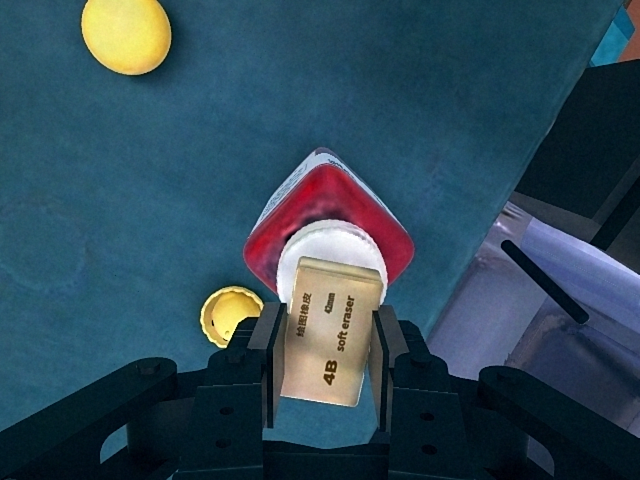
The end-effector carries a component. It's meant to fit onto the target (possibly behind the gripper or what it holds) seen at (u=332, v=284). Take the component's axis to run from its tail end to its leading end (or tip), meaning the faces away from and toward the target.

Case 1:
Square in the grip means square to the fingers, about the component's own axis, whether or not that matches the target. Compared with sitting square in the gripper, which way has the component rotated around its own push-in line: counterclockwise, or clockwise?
It has rotated clockwise, by 9.1 degrees.
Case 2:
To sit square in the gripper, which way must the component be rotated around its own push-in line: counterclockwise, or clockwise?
It must be rotated counterclockwise, by 9.1 degrees.
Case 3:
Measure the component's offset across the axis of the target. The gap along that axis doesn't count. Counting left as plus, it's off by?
3 mm
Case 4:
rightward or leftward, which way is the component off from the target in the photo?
leftward
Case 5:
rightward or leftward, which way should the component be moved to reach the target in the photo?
rightward
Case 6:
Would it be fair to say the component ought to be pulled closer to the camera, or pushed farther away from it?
pulled
